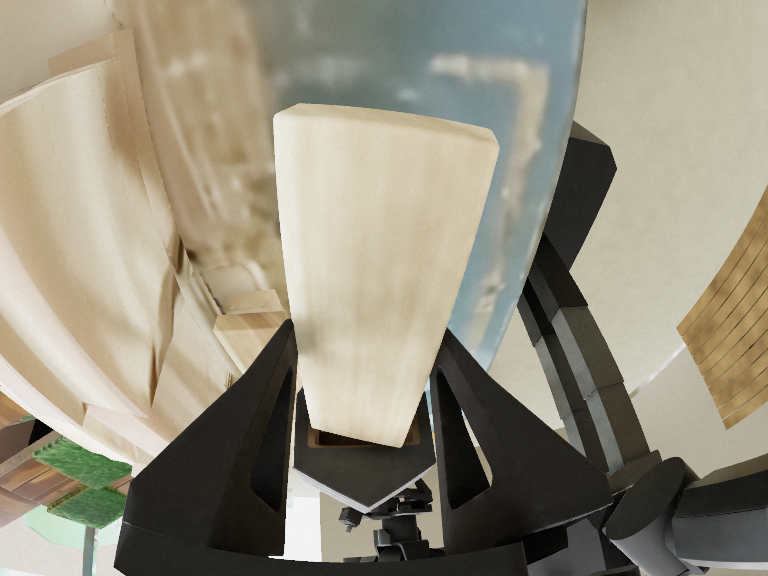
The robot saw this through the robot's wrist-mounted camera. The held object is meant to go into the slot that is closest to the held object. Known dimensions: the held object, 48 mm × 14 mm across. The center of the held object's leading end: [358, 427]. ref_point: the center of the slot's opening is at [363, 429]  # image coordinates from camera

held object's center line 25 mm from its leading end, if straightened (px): [360, 409]

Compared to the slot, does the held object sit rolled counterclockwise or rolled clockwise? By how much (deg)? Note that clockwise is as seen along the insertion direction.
clockwise, 16 degrees

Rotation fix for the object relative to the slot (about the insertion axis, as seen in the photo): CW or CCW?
CCW
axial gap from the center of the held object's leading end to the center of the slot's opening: 1.9 mm

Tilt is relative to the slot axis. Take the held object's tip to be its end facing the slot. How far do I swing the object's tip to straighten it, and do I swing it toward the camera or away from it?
4°, away from the camera

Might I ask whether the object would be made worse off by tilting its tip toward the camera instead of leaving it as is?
Yes

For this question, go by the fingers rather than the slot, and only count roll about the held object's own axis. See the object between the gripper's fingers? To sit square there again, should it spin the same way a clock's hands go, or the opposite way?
It should spin the opposite way to a clock's hands, by 14°.

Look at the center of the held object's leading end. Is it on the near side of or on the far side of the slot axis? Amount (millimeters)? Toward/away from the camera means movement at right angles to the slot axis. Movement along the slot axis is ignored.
0.0 mm
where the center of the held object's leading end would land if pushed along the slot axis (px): [358, 428]

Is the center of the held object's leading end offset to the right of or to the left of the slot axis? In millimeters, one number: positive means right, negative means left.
-2.7

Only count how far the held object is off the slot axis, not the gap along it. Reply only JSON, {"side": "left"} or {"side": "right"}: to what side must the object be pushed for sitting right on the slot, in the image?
{"side": "right"}
